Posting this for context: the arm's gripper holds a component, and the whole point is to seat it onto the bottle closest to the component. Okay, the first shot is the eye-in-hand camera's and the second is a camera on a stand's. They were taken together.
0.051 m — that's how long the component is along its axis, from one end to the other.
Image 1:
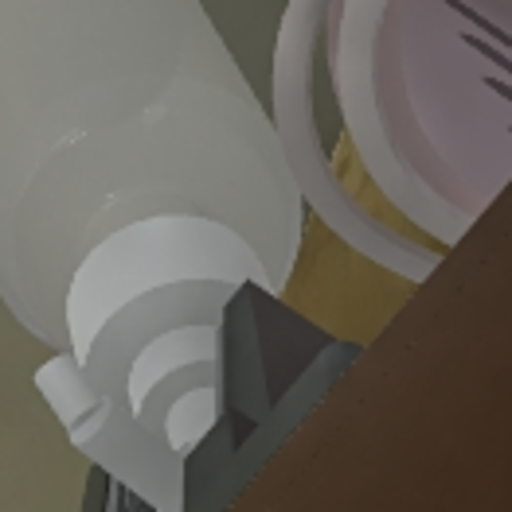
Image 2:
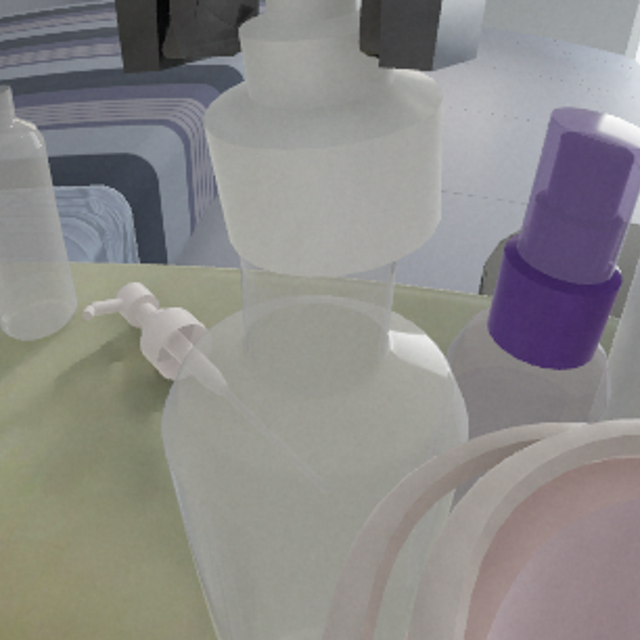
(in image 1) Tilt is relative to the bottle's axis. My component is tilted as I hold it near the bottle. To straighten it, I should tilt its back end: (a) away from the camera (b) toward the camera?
b
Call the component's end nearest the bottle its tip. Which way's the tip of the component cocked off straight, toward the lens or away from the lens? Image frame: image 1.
Toward
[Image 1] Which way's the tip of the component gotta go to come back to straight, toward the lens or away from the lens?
Away
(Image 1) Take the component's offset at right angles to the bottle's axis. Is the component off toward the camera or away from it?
toward
